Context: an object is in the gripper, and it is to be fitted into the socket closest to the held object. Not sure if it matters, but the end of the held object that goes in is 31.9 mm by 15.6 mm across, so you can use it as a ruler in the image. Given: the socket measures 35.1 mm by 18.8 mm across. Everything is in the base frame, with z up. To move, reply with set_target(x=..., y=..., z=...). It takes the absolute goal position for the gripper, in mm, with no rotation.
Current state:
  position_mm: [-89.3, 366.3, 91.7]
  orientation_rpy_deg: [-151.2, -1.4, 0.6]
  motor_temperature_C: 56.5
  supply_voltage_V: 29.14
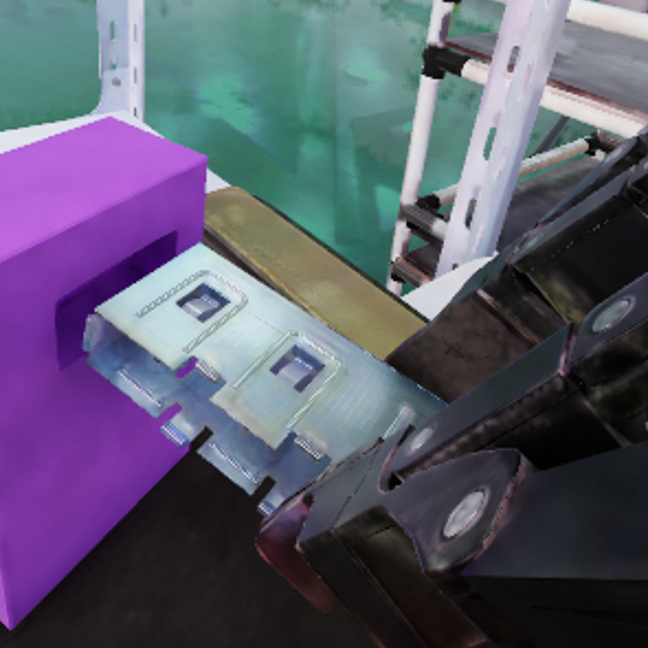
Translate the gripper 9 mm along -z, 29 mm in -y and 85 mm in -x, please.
set_target(x=-174.3, y=337.3, z=82.7)
